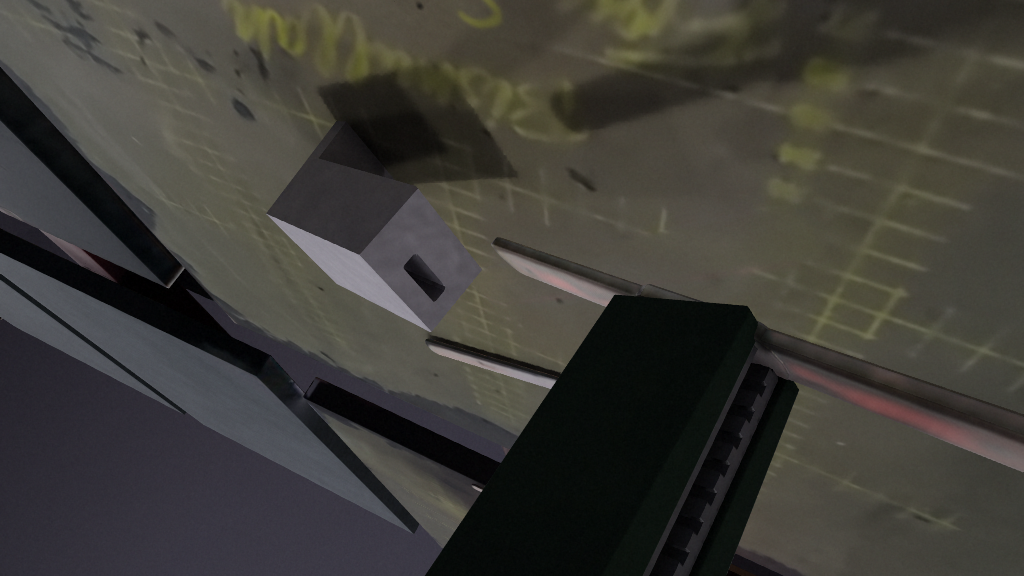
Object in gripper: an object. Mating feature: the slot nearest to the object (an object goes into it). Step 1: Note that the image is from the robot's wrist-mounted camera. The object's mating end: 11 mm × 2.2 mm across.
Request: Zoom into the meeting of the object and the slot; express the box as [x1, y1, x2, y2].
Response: [320, 20, 680, 380]
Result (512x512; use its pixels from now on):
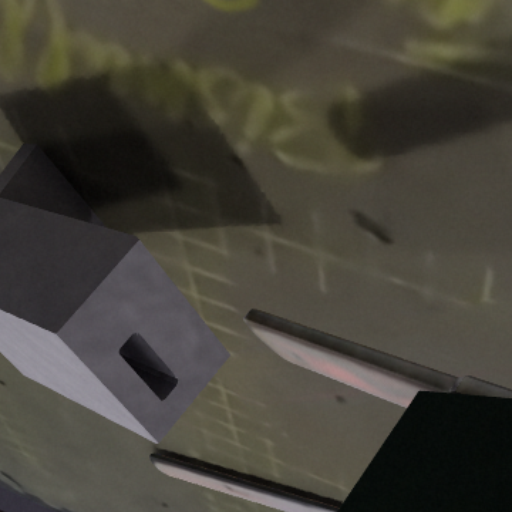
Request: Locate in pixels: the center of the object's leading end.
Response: x=261, y=331
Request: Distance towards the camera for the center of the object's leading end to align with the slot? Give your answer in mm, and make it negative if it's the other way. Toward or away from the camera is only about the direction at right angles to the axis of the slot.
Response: +0.2
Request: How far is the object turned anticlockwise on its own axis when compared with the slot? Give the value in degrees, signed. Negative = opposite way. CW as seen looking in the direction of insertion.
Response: +5
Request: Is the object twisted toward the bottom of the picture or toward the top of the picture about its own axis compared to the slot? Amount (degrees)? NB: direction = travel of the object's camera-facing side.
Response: Down, 5°
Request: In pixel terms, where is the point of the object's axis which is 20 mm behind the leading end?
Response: x=338, y=360
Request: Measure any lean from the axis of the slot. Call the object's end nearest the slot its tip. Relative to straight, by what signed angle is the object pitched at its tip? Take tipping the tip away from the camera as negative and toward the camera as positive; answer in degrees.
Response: -9°
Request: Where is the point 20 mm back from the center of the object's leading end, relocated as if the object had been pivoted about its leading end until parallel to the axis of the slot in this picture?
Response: x=355, y=364
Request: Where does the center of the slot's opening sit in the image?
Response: x=149, y=366
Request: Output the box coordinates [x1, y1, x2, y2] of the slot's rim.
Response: [117, 329, 180, 402]
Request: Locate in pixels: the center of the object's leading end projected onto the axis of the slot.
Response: x=232, y=402
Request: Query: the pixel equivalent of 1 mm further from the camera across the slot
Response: 4.8
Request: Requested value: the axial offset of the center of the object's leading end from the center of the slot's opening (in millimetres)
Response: 21.7 mm
